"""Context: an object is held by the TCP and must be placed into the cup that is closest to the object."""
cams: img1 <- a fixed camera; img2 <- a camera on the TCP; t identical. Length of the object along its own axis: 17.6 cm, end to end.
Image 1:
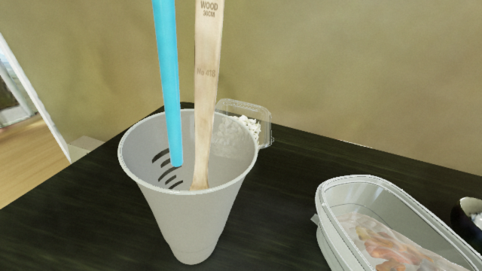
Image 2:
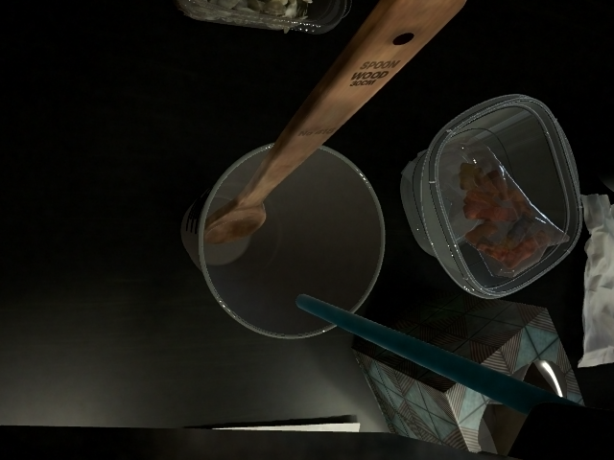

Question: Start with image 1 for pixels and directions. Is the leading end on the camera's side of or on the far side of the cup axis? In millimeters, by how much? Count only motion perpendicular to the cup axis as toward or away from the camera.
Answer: camera's side, 26.9 mm

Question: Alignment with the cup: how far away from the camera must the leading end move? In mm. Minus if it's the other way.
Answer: 26.9

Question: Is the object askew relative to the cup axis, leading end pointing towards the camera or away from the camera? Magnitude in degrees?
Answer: away, 1 degree

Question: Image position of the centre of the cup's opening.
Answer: (195, 138)

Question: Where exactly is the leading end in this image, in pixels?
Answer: (177, 163)

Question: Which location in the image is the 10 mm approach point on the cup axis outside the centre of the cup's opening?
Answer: (195, 127)

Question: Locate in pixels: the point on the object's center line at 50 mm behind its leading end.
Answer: (170, 84)

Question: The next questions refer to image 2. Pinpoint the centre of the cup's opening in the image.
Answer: (299, 240)

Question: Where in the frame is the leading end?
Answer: (301, 300)

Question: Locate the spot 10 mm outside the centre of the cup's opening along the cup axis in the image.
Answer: (308, 241)

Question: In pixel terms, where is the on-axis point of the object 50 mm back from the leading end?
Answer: (352, 323)

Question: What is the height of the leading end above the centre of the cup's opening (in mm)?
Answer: 1.8 mm

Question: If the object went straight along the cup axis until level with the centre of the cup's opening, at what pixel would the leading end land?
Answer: (300, 300)

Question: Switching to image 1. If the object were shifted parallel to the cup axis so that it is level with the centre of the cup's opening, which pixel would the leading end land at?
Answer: (177, 165)

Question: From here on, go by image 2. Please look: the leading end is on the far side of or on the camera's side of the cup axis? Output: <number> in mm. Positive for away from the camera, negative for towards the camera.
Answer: 8.5

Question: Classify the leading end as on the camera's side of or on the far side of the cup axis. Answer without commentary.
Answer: far side
